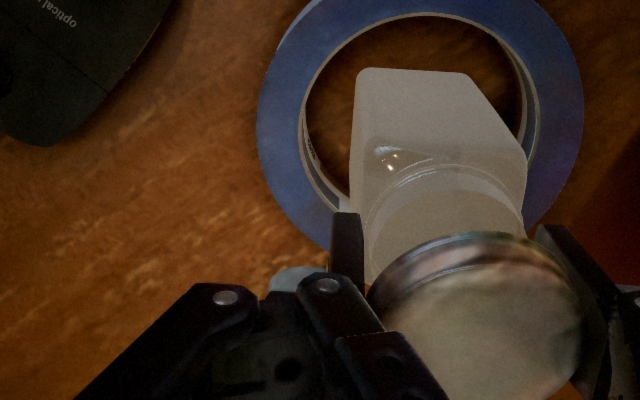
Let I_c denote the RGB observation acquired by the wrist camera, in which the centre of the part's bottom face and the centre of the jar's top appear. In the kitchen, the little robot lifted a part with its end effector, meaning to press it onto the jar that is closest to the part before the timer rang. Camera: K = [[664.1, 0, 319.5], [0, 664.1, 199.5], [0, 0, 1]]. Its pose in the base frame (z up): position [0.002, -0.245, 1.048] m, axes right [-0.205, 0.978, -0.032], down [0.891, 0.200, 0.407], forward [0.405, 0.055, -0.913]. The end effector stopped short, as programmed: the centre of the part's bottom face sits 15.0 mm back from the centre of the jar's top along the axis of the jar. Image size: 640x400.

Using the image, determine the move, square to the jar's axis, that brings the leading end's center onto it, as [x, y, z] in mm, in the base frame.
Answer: [-4.2, -2.6, 0.0]
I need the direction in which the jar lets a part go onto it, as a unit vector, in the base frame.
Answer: [0.00, 0.00, -1.00]
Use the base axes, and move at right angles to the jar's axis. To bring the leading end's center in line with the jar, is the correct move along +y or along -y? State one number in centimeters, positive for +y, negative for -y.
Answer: -0.26
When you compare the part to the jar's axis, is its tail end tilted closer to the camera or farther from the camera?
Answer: Farther
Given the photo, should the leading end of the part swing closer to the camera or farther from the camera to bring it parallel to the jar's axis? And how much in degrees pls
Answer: 9° farther
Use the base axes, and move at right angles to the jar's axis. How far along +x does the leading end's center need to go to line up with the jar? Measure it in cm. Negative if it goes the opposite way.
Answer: -0.42
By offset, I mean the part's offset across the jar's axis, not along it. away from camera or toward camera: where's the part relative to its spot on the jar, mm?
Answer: away from camera, 4.9 mm
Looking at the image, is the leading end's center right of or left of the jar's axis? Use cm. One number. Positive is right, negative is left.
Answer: 0.01
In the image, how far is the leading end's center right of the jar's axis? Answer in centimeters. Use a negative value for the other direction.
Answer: 0.01
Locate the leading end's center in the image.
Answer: (466, 316)
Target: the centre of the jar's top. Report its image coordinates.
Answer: (449, 262)
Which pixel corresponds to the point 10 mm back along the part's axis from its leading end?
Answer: (476, 350)
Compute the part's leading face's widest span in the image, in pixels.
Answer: 216
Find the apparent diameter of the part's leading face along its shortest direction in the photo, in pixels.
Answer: 157
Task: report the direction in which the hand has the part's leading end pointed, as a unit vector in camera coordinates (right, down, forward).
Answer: [0.00, -0.54, 0.84]
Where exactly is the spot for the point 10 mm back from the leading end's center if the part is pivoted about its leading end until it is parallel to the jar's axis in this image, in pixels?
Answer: (475, 344)
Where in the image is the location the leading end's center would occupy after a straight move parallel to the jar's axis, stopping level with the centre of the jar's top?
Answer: (455, 279)
